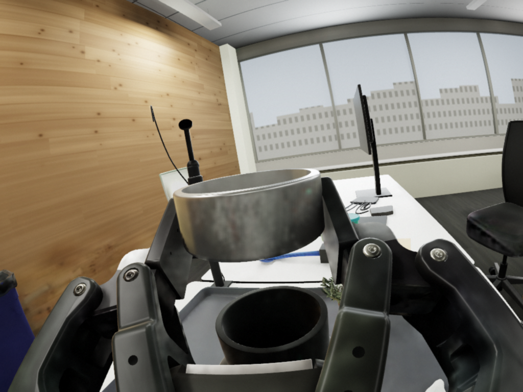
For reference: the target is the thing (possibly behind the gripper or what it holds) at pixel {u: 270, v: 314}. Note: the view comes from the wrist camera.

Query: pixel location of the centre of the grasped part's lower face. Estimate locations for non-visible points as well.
[254, 233]
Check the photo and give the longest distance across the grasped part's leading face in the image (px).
142 px
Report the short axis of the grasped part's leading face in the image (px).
46 px
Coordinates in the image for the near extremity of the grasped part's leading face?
[259, 262]
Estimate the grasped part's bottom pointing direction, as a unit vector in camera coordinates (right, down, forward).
[0.14, 0.97, 0.18]
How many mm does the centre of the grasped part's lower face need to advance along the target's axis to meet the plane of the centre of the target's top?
35 mm
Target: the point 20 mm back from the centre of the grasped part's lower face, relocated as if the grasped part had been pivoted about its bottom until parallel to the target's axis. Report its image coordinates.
[245, 184]
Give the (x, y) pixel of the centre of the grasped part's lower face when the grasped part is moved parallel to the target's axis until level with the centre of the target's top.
[268, 306]
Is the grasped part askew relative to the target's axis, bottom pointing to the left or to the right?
left
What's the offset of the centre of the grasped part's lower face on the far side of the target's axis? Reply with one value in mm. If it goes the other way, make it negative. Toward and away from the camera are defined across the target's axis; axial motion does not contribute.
6
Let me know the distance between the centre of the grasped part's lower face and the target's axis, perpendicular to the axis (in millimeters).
6 mm
